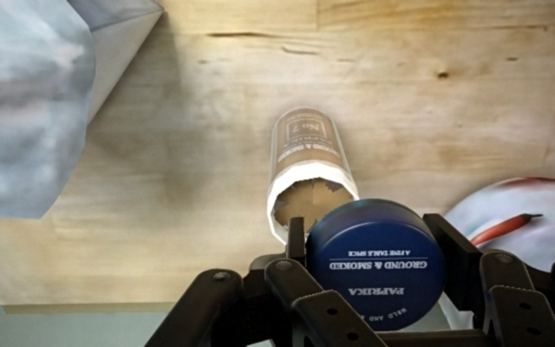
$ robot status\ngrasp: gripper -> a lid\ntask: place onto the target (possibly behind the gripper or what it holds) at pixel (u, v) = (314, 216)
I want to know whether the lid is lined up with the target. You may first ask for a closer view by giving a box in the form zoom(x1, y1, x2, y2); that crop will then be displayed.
zoom(180, 70, 450, 340)
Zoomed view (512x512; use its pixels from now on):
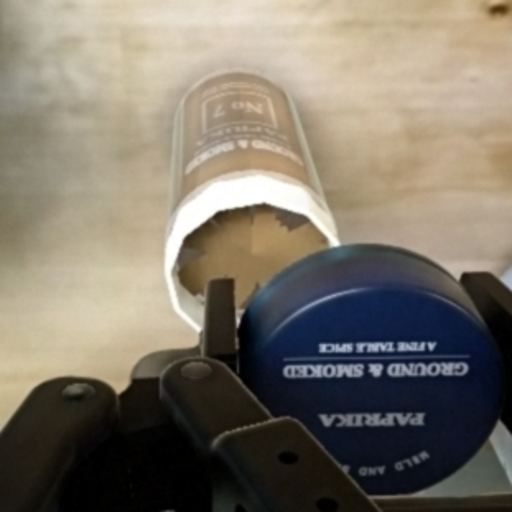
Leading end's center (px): (356, 354)
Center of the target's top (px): (255, 277)
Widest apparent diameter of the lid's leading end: 250 px
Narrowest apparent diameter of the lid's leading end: 207 px
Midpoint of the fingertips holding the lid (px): (344, 308)
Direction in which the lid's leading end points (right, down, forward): [0.02, -0.37, 0.93]
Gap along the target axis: 34.9 mm
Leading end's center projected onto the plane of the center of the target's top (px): (327, 264)
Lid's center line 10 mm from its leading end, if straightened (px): (366, 386)

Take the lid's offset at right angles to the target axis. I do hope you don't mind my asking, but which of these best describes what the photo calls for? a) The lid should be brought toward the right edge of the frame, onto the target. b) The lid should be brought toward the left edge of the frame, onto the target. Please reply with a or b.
b

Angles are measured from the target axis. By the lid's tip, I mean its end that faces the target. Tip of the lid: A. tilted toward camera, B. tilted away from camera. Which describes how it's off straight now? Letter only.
B
